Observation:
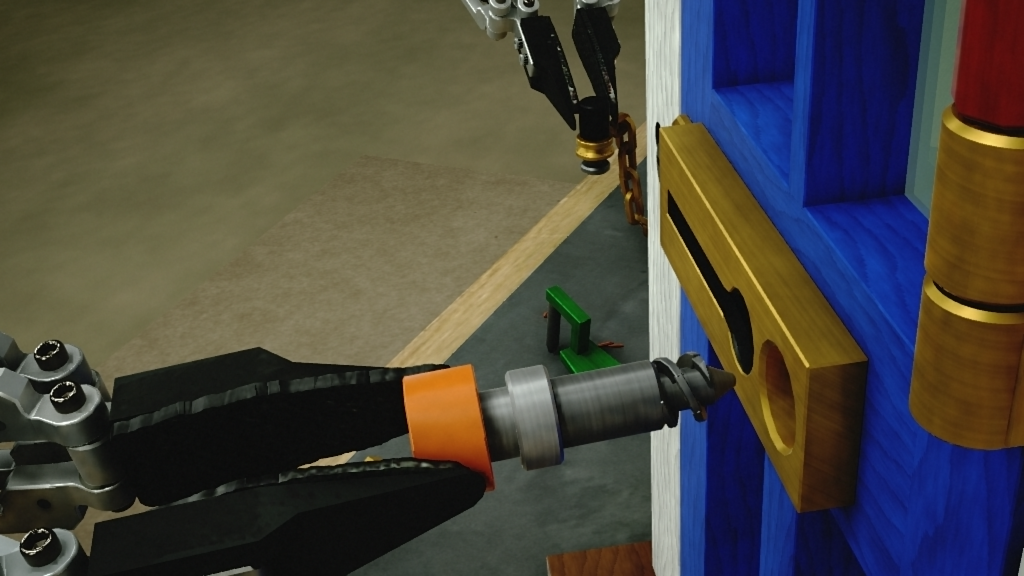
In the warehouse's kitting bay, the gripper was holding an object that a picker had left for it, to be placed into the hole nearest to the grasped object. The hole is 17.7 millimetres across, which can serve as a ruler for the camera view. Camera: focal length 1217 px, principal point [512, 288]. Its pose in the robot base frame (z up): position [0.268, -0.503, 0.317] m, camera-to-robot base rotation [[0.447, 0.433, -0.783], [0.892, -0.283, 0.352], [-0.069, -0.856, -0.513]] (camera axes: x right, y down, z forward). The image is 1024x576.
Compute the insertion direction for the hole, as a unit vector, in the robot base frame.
[0.32, 0.95, 0.00]
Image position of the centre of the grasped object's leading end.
[735, 379]
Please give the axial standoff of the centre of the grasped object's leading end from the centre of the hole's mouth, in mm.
6.9 mm
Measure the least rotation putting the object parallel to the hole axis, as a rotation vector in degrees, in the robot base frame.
[-4, 1, 0]
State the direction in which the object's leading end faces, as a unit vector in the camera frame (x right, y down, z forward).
[0.98, -0.18, 0.05]
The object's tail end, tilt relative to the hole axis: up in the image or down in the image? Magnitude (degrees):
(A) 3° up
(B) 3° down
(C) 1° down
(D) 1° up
B
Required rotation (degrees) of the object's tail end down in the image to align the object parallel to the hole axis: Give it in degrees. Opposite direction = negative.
-3
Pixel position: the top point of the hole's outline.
[770, 344]
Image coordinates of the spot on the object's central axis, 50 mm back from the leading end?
[444, 434]
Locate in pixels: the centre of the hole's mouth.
[778, 396]
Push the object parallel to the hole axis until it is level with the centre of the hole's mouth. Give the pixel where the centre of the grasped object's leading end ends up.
[774, 373]
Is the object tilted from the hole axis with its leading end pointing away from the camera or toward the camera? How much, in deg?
toward, 2°
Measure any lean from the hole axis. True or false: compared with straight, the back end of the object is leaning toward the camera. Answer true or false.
false
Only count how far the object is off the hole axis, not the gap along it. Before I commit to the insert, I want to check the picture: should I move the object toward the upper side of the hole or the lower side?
Move it toward the lower side in the picture.
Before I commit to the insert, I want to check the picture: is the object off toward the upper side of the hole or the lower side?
It's off toward the upper side in the picture.
